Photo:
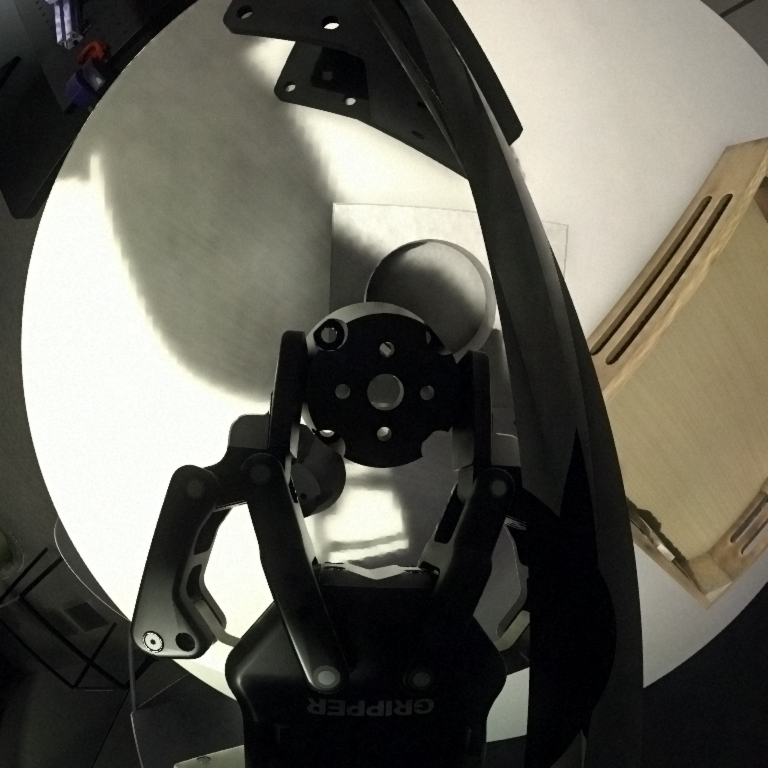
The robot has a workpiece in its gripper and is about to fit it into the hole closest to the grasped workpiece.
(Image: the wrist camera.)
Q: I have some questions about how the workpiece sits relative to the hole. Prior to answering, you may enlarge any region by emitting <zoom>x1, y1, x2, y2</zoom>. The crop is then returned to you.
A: <zoom>210, 170, 600, 560</zoom>
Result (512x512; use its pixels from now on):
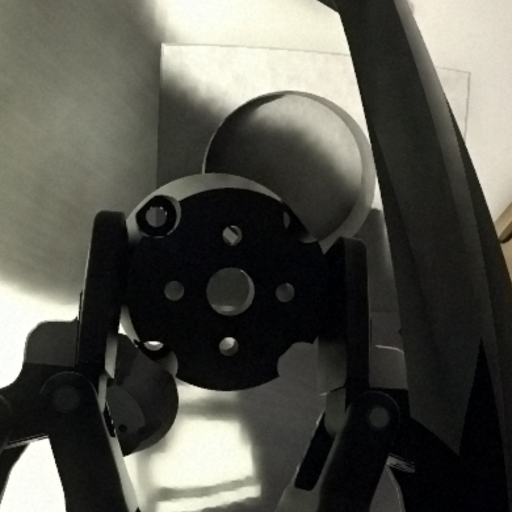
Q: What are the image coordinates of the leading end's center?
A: (214, 277)
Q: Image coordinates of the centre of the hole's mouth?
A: (290, 179)
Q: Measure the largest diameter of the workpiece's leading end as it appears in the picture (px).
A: 206 px
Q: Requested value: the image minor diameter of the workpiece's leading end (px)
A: 203 px
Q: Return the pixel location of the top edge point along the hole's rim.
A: (291, 90)
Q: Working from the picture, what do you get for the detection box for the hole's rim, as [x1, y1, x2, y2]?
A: [201, 91, 375, 264]
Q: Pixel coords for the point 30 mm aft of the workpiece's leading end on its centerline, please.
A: (226, 288)
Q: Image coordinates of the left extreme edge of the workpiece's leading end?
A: (109, 278)
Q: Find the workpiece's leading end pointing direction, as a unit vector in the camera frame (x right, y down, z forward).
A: [-0.13, -0.09, 0.99]
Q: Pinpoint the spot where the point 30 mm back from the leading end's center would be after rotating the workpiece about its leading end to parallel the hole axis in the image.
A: (210, 313)
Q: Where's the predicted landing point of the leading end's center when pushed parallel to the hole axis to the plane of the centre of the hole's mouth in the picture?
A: (217, 248)
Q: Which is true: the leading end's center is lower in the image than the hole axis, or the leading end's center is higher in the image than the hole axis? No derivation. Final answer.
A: lower
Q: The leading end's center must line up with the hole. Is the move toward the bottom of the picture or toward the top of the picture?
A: up
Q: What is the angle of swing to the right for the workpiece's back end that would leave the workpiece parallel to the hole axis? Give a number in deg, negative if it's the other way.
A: -8
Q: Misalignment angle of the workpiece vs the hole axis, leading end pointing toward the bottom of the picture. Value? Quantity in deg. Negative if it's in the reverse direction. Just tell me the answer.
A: +12
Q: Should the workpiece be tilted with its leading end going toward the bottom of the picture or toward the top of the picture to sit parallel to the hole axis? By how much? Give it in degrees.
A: up, 12 degrees
